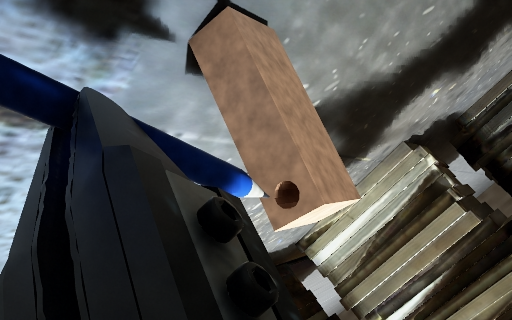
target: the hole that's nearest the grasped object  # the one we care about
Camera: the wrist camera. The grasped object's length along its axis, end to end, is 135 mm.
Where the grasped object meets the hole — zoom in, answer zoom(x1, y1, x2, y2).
zoom(180, 140, 320, 280)
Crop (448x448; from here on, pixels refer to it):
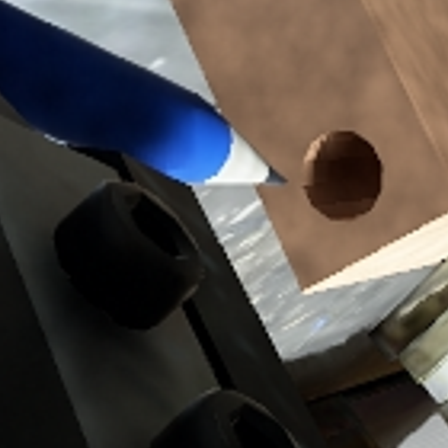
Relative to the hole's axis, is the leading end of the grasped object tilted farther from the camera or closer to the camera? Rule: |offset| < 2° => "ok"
Closer
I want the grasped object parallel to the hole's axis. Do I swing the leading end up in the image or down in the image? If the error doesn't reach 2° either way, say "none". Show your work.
Leading end at (284, 182)
30 mm back along its center line: (53, 82)
If it were straight, that would be at (72, 204)
The difference has a component of 124.5 px up in the image
At about 13.95 px/mm, that's 124.5 / 13.95 = 8.9 mm
Its tail end leans asin(8.9 / 30) = 17° that way, so its leading end points down in the image
So: Up
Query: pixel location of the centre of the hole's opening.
(341, 175)
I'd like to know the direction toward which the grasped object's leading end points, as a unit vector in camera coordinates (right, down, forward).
[0.58, 0.30, 0.76]
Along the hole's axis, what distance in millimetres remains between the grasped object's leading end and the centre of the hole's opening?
10.6 mm
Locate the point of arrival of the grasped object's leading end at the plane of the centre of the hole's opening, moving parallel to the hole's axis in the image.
(340, 176)
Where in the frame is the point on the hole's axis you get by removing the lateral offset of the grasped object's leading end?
(285, 181)
